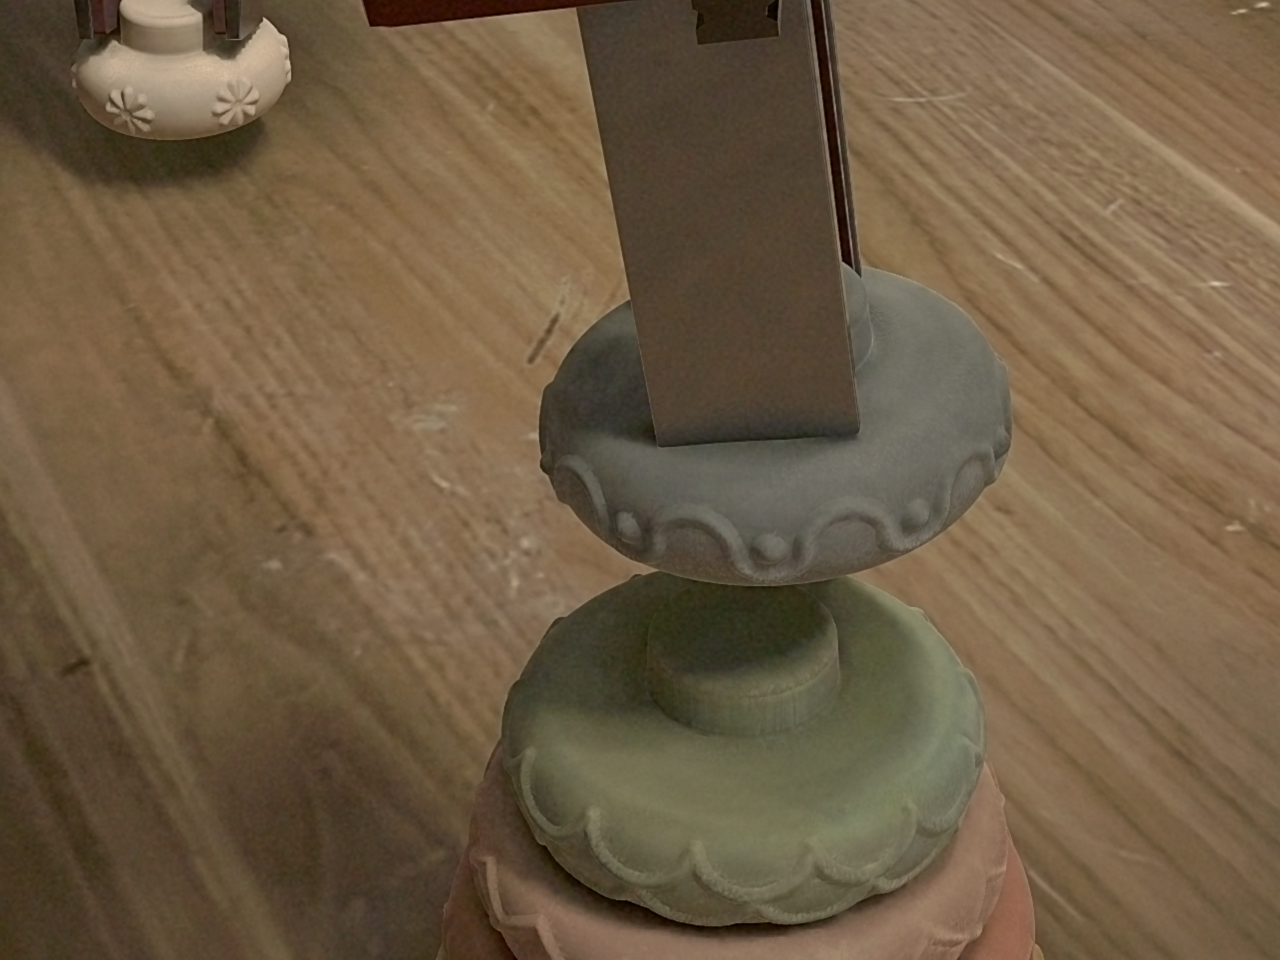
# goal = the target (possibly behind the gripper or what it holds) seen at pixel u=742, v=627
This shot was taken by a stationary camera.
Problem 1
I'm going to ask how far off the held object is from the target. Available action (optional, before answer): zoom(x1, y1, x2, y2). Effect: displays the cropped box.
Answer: zoom(510, 280, 1120, 890)
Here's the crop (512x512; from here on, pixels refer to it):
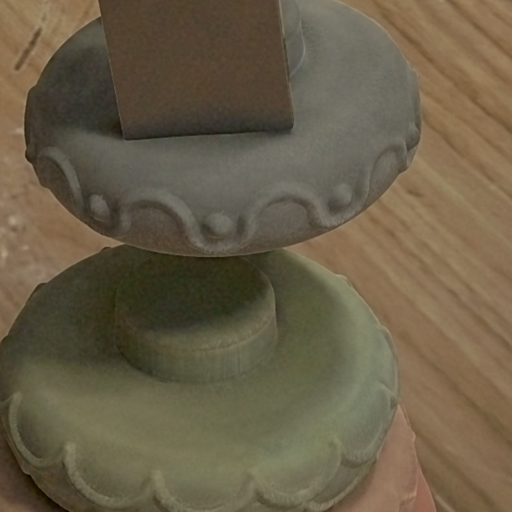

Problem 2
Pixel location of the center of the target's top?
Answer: (195, 291)

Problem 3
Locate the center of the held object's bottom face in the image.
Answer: (225, 158)

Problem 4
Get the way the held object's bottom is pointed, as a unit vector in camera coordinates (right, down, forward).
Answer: [0.10, 0.82, 0.56]

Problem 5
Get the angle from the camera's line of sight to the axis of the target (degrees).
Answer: 52

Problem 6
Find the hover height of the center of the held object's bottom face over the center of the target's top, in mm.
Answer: 22.6

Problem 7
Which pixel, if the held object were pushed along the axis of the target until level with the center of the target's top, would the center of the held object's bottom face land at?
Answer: (225, 272)

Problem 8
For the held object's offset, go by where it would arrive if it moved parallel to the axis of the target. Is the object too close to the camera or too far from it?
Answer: Too far

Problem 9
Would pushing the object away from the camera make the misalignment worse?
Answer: Yes

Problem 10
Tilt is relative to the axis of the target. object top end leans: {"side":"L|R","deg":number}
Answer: {"side":"L","deg":4}

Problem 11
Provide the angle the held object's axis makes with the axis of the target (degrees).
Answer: 4
